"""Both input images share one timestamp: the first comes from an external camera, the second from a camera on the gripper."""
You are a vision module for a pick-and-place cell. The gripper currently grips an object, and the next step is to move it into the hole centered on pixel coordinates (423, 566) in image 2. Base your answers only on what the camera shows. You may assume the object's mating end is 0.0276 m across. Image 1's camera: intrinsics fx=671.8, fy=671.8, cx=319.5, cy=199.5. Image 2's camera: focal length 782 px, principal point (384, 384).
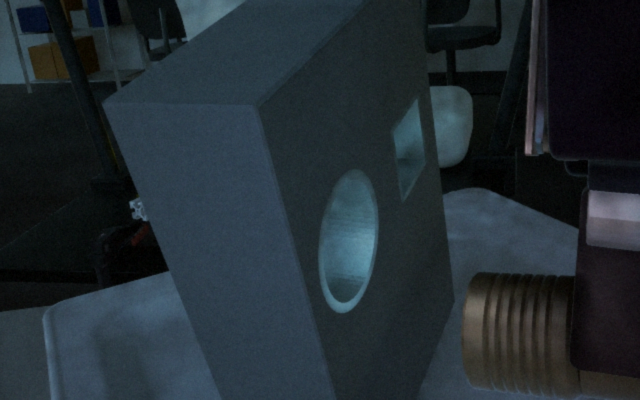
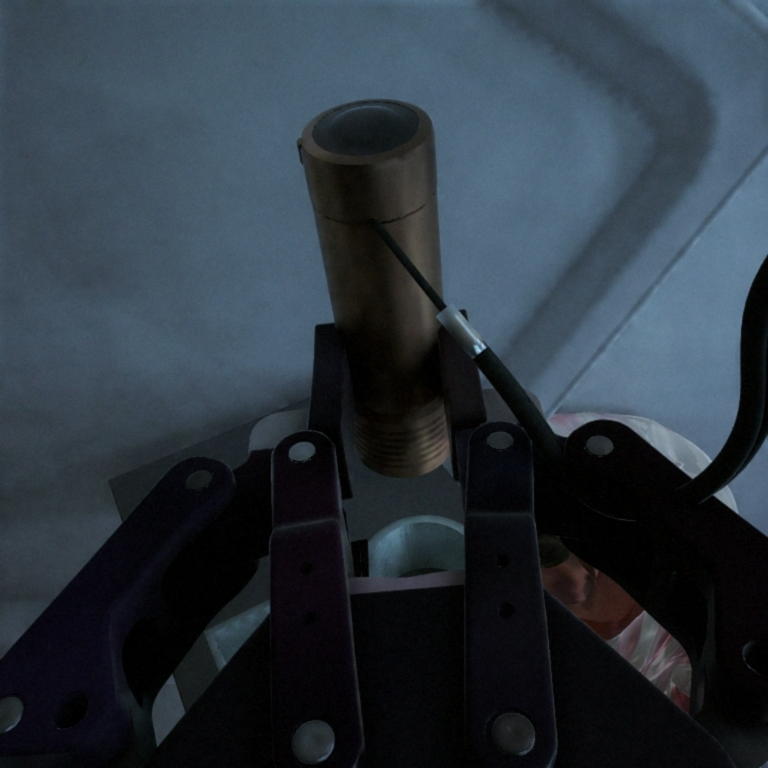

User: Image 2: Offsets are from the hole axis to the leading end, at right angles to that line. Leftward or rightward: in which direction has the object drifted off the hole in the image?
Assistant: Leftward
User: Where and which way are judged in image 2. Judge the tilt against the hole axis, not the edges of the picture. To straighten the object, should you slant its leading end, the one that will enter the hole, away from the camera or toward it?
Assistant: toward
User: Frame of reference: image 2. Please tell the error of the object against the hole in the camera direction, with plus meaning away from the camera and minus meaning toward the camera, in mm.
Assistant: +19 mm
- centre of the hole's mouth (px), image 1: (351, 241)
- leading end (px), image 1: (476, 329)
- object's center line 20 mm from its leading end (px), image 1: (564, 336)
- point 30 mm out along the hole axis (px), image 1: (467, 254)
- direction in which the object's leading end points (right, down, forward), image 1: [-0.89, 0.01, 0.46]
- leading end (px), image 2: (404, 438)
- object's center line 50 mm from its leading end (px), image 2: (386, 296)
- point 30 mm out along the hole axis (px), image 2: (414, 496)
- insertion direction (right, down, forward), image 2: [0.10, 0.75, 0.65]
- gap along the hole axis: 33 mm
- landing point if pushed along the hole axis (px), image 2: (414, 515)
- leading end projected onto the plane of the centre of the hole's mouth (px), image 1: (352, 309)
